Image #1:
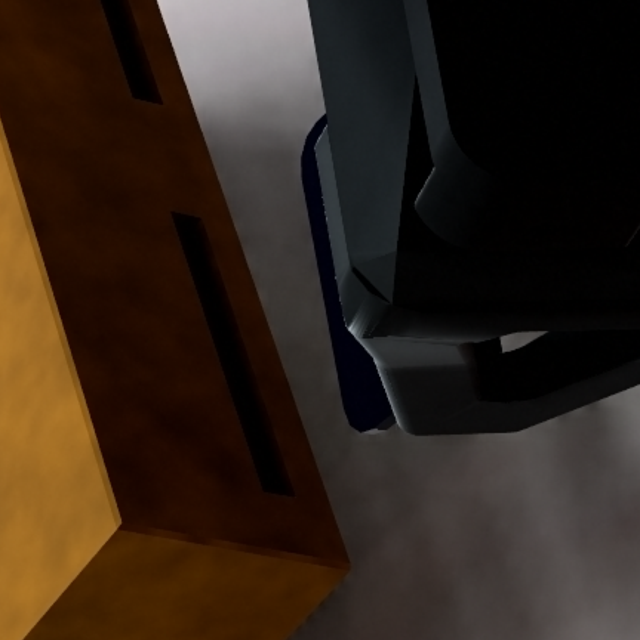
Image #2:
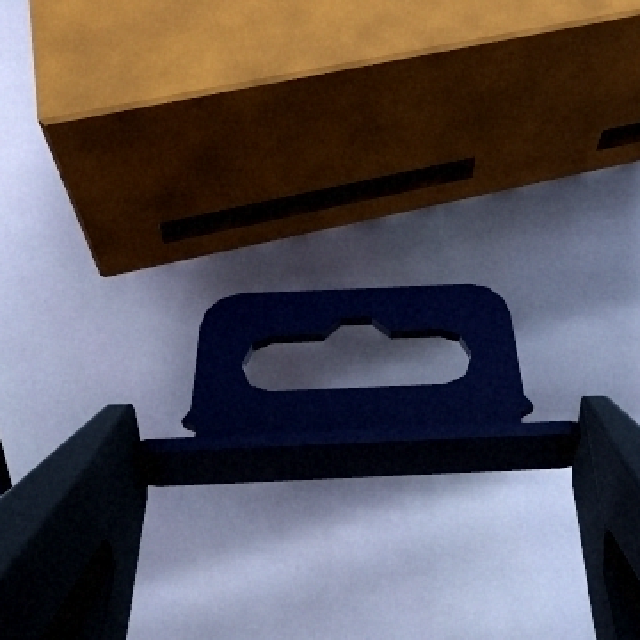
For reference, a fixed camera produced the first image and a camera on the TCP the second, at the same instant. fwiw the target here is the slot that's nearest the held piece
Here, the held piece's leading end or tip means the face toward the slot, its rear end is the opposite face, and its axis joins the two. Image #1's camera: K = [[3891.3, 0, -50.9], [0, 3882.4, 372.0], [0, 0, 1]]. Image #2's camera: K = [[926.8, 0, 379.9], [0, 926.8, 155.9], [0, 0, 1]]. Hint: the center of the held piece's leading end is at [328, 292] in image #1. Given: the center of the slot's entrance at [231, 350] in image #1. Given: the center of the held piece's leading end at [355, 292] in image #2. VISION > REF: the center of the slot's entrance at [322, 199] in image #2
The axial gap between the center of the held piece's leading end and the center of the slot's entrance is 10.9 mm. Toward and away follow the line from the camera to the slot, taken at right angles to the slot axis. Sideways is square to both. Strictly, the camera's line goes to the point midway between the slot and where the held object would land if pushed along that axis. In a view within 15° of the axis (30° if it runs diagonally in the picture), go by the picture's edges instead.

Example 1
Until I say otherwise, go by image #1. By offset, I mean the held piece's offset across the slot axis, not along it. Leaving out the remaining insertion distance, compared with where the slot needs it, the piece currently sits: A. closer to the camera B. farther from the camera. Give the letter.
B
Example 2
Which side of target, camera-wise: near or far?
Far.
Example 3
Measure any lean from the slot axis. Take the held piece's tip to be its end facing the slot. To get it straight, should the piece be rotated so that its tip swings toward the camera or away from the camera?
Toward the camera
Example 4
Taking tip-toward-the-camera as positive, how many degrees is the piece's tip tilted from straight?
-13 degrees
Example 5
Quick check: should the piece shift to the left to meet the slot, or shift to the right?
It should shift to the left.
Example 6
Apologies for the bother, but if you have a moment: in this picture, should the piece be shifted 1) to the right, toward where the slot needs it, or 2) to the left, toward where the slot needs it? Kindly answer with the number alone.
2
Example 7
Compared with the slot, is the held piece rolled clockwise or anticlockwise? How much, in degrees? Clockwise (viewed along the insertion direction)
anticlockwise, 1°
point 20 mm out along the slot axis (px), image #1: [323, 242]
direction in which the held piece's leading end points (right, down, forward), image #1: [-0.44, 0.44, 0.78]
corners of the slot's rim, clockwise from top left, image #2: [158, 223], [475, 157], [472, 177], [163, 243]
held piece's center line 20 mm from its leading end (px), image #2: [358, 427]
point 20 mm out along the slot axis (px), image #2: [360, 326]
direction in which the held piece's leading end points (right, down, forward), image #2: [-0.04, -0.72, 0.69]
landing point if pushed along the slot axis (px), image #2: [335, 228]
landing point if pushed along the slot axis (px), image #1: [279, 350]
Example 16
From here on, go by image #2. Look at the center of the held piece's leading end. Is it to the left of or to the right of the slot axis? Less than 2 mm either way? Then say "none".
none
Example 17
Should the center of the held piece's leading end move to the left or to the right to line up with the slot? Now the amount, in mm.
left, 1 mm
